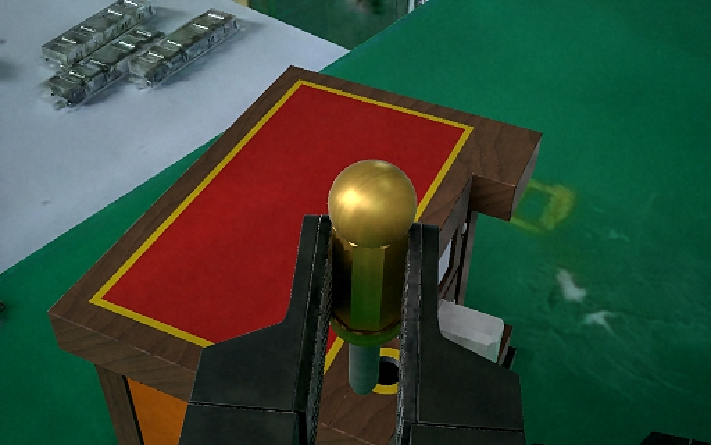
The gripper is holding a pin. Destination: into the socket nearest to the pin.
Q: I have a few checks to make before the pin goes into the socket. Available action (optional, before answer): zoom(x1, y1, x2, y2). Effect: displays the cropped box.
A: zoom(280, 225, 500, 445)
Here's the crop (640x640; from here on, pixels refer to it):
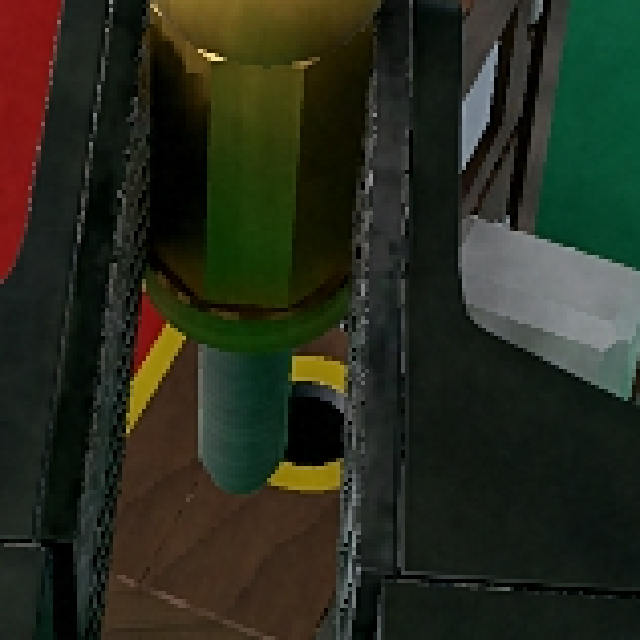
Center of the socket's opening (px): (307, 422)
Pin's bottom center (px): (240, 470)
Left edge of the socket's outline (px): (259, 419)
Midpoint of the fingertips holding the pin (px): (264, 71)
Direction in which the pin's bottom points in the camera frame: [-0.02, 0.68, 0.73]
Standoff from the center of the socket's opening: 12.6 mm
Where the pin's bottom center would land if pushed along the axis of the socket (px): (235, 575)
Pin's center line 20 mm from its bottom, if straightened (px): (248, 280)

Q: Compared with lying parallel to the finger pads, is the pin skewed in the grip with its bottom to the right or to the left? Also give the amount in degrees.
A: 0 degrees

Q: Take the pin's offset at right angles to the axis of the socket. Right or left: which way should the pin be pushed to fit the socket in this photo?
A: It should be pushed to the right.

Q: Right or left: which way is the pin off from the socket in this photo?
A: It's off to the left.

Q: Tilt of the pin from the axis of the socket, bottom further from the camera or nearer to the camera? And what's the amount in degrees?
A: 5 degrees further

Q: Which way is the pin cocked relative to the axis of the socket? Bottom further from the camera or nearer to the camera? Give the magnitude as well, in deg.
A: 5 degrees further

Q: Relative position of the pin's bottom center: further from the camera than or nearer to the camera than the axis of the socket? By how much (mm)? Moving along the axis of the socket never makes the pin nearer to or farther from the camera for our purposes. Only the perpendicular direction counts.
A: 14.3 mm nearer

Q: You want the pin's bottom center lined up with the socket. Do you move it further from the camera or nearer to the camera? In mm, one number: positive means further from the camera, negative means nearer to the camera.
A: 14.3
